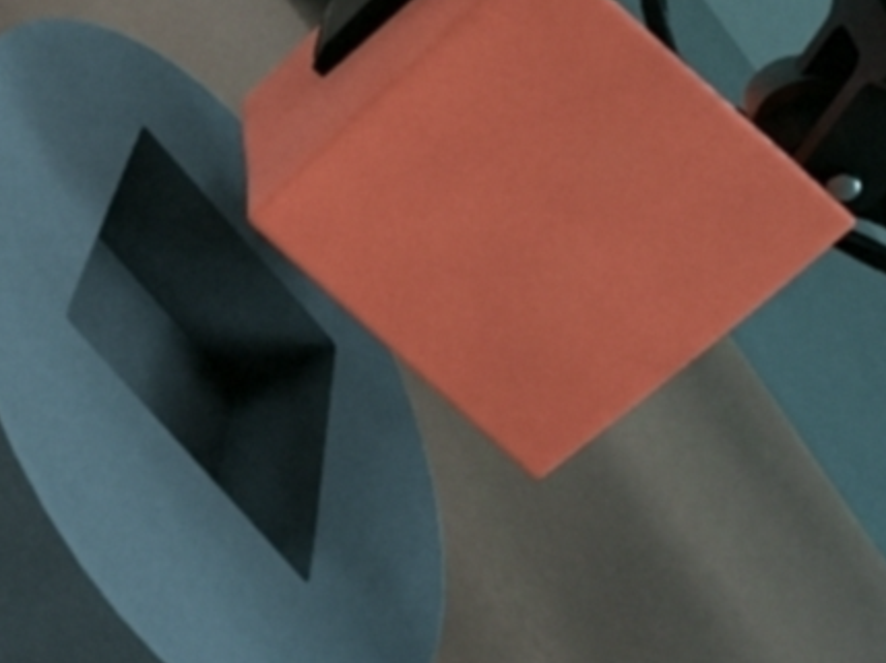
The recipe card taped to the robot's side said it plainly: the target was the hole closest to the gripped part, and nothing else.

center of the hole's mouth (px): [218, 333]
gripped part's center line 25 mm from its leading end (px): [479, 172]
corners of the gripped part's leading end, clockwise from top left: [240, 99], [470, 305], [538, 482], [244, 220]
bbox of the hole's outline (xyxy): [63, 123, 339, 586]
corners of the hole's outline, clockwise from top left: [142, 123], [339, 347], [308, 586], [63, 316]
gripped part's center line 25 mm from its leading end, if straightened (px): [498, 205]
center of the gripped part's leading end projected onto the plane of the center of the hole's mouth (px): [245, 330]
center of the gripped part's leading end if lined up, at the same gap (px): [346, 269]
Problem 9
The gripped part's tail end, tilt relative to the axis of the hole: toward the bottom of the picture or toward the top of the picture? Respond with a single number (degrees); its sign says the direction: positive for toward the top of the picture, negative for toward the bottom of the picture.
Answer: 14
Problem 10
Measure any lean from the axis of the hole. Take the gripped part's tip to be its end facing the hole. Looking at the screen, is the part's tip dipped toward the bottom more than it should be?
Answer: Yes
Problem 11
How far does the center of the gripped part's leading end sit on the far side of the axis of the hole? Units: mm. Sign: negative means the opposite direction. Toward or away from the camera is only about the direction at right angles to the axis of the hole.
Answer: 9.6
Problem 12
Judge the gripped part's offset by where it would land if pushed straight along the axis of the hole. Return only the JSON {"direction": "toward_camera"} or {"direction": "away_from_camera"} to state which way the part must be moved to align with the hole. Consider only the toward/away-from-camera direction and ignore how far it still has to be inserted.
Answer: {"direction": "toward_camera"}
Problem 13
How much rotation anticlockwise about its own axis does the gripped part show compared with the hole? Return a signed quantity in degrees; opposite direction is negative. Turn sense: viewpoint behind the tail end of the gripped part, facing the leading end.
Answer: -3
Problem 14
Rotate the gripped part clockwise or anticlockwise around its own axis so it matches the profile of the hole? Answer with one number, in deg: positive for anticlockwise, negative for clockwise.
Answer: 3
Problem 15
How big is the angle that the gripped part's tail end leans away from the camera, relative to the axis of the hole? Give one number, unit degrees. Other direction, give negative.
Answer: 9
